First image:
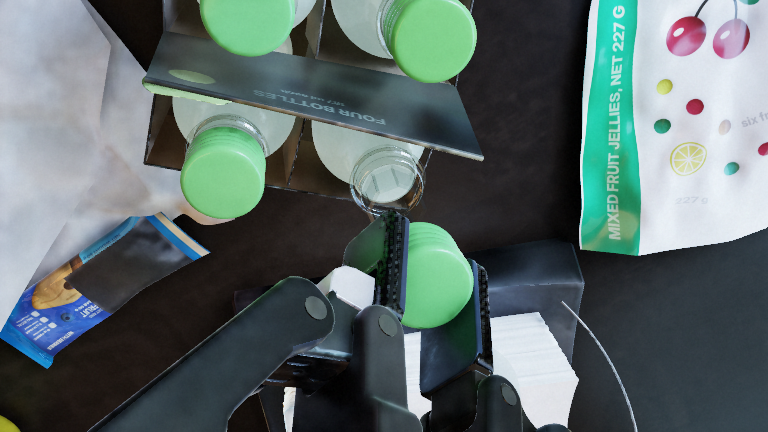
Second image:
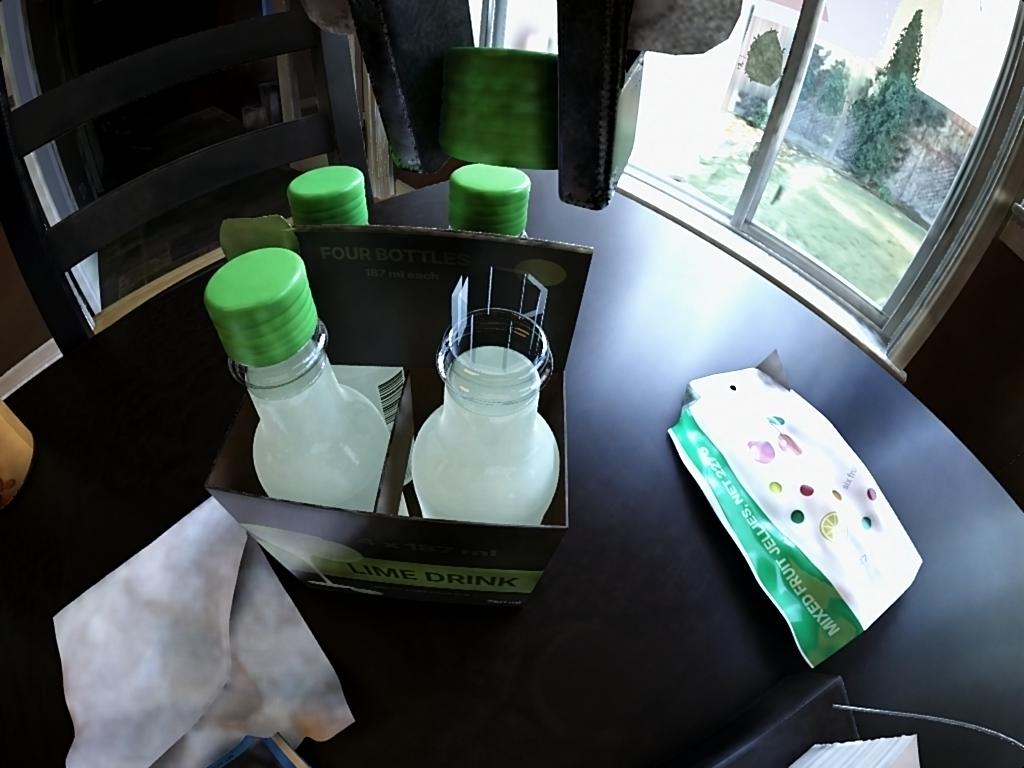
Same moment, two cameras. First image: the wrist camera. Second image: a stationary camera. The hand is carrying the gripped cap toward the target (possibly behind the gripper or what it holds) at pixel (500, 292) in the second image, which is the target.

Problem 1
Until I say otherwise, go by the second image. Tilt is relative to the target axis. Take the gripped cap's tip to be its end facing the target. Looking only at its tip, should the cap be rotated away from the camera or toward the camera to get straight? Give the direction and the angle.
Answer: Away from the camera, 7°
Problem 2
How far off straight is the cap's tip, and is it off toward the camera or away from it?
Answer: 7°, toward the camera
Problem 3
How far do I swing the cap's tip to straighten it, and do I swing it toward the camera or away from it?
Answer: 7°, away from the camera
